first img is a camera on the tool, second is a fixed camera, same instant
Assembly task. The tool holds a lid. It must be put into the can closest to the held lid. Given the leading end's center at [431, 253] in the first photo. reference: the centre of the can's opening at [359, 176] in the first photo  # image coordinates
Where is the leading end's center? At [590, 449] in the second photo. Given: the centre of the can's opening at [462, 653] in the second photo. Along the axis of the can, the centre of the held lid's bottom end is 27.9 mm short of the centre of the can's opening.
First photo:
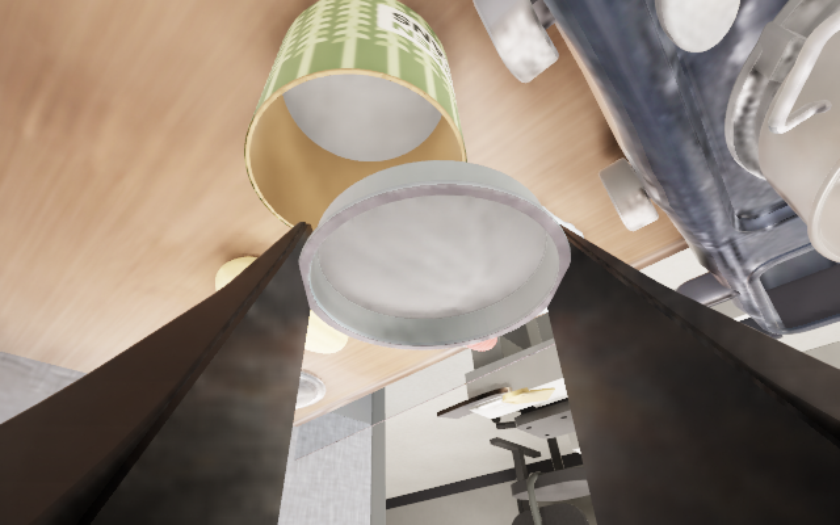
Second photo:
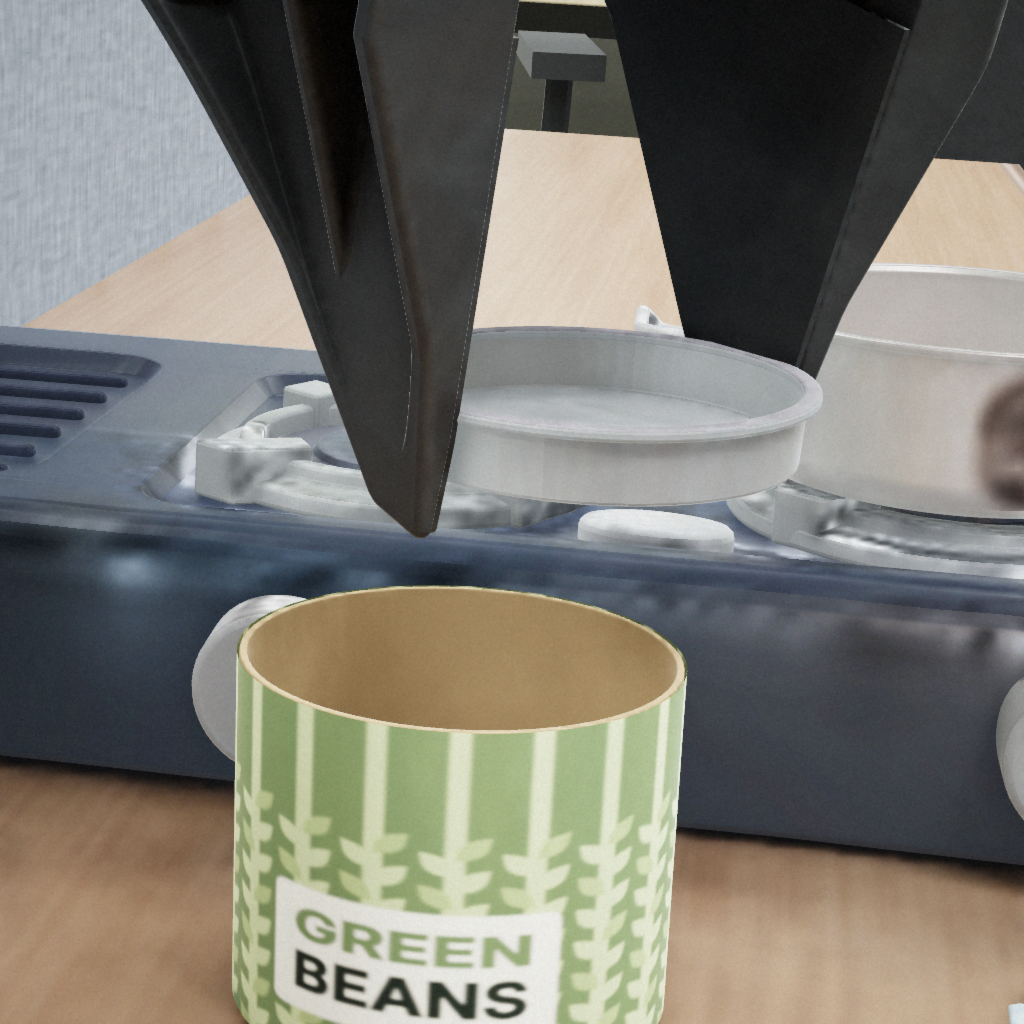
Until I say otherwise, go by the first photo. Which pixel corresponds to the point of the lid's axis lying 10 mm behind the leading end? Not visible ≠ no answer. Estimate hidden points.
[434, 285]
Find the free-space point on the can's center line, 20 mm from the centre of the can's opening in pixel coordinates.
[356, 225]
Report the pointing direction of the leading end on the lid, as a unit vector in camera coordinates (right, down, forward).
[-0.05, -0.78, 0.63]
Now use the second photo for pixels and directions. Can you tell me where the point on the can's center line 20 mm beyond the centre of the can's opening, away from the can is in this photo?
[469, 516]
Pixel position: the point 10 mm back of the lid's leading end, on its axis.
[595, 380]
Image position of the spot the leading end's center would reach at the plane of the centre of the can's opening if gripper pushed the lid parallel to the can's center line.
[578, 636]
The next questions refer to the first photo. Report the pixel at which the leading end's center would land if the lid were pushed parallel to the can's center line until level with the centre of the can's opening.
[424, 183]
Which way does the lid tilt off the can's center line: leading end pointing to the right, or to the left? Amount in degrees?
right, 1°
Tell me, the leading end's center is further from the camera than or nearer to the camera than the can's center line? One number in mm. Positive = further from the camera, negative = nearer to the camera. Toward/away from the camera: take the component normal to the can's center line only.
2.7
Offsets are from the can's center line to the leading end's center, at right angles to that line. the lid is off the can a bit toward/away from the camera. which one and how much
away, 2.7 mm
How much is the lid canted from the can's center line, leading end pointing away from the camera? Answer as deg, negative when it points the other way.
-1
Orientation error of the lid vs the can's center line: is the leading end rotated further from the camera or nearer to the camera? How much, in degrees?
nearer, 1°
